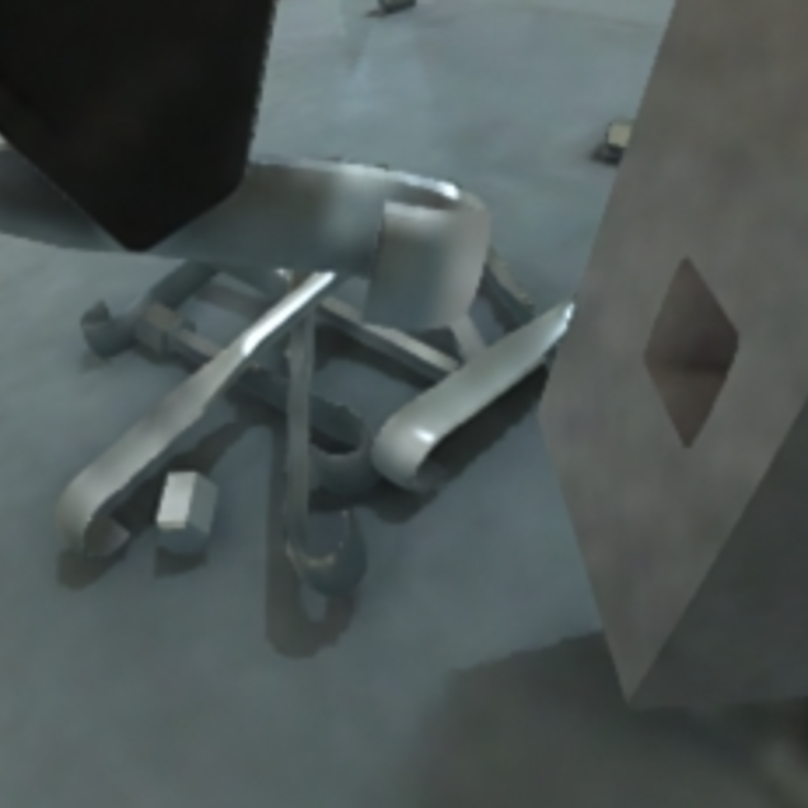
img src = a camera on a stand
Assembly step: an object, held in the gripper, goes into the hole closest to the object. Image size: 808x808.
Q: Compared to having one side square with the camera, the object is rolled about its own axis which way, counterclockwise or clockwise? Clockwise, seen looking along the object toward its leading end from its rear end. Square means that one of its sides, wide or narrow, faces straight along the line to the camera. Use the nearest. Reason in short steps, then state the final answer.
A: Across its leading end, its midline runs from (465, 316) to (494, 204)
Square to the camera, that would run from (469, 321) to (489, 202)
So it's rolled about 18° clockwise
Final answer: Clockwise
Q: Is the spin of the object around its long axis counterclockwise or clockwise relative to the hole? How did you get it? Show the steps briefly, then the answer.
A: Across its leading end, its midline runs from (465, 316) to (494, 204)
Matched to the hole, that would run from (463, 311) to (496, 208)
So it's rolled about 9° counterclockwise
Final answer: Counterclockwise
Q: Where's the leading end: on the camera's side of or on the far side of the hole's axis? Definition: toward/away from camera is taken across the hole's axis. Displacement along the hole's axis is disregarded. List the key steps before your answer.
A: Leading end at (479, 261), hole at (686, 350)
Gap along the axis ≈ 19.1 mm
Pushed straight in, it lands at (675, 288)
Its miss has a component of 19.0 px away from the camera
Scale that way ≈ 4.96 px/mm
Offset = 19.0 / 4.96 = 3.8 mm
Final answer: Far side
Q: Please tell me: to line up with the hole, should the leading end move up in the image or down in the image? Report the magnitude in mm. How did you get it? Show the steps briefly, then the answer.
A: Leading end at (479, 261), hole at (686, 350)
Gap along the axis ≈ 19.1 mm
Pushed straight in, it lands at (675, 288)
Its miss has a component of 59.8 px up in the image
Scale that way ≈ 10.74 px/mm
Offset = 59.8 / 10.74 = 5.6 mm
Final answer: Down, 5.6 mm
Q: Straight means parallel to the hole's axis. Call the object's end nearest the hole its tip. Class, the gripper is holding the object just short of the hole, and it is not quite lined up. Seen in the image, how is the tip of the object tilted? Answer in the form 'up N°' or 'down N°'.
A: down 3°
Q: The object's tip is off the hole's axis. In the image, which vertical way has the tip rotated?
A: Down
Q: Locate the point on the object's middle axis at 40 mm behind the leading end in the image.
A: (18, 206)
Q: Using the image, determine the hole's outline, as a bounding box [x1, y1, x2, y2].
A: [640, 249, 744, 457]
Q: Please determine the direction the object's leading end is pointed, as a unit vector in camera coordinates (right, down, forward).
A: [0.94, 0.09, 0.32]
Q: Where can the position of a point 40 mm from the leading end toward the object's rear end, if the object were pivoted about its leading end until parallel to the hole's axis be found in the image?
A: (17, 229)
